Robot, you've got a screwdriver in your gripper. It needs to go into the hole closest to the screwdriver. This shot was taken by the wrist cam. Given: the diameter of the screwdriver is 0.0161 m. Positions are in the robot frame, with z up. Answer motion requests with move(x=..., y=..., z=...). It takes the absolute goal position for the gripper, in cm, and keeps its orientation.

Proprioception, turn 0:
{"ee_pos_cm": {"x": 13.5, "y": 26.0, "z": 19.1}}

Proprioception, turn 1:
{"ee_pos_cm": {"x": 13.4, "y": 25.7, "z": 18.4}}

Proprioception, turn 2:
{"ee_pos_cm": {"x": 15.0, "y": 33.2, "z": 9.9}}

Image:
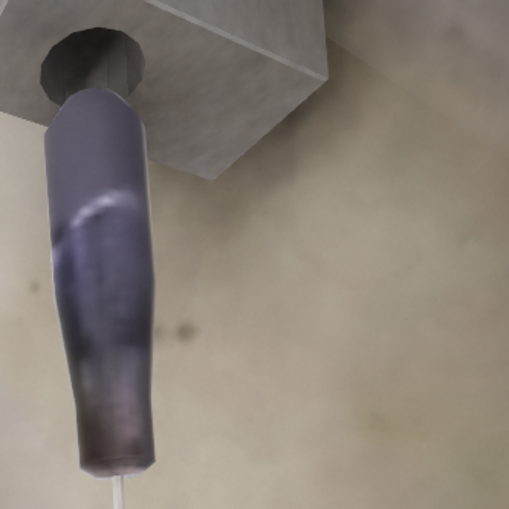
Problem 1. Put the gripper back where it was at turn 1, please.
move(x=13.4, y=25.7, z=18.4)
